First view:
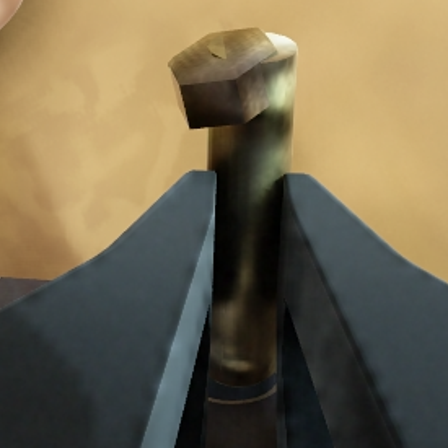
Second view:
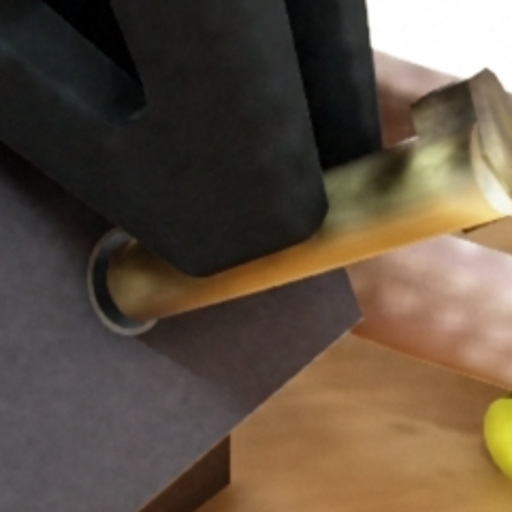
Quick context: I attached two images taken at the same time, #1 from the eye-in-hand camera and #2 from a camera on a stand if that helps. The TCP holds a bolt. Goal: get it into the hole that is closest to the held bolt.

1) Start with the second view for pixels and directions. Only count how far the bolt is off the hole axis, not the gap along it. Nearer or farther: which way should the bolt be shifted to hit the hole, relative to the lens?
Farther
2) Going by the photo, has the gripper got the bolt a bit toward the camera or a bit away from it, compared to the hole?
A bit toward the camera, 0.7 mm.
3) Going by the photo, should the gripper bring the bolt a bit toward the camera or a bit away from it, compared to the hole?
A bit away from the camera, 0.7 mm.
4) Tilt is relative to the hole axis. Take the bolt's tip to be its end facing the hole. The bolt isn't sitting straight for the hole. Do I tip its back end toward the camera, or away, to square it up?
Away
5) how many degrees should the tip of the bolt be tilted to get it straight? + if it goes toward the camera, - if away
+2°
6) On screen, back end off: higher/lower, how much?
Higher, 4°
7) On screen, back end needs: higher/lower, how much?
Lower, 4°
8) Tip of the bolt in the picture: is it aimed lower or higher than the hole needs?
lower
